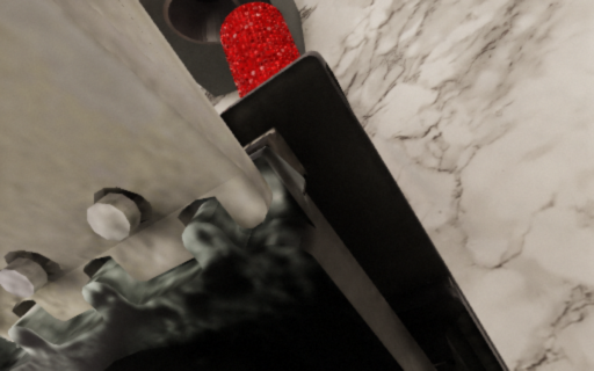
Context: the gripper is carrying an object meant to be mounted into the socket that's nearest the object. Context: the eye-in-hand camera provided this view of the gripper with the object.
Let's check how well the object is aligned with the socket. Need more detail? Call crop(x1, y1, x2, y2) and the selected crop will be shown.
crop(130, 0, 400, 270)
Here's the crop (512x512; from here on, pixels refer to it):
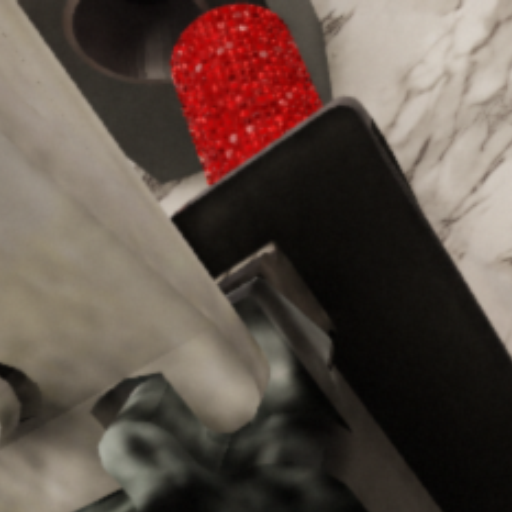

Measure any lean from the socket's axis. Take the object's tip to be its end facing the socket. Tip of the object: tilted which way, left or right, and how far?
12° to the left

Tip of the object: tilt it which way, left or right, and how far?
12° to the right

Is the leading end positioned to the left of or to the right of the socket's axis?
right

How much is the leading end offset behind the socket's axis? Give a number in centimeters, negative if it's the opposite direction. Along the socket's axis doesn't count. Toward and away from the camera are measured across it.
-0.53

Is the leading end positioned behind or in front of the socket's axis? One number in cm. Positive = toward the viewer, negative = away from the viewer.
+0.53

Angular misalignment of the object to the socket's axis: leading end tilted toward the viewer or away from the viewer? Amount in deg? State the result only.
away, 6°

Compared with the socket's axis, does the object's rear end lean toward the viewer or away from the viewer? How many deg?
toward, 6°

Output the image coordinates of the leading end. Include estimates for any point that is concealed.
[230, 53]

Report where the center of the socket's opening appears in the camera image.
[143, 34]

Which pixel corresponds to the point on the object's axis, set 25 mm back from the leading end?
[254, 117]

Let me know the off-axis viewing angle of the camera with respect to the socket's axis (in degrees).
49°

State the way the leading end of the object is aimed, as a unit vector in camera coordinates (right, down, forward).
[-0.34, -0.90, 0.29]

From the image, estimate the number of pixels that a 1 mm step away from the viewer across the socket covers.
2.4

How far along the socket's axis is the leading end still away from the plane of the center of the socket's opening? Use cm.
1.19 cm

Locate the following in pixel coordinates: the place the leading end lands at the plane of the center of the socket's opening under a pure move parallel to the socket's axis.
[226, 22]
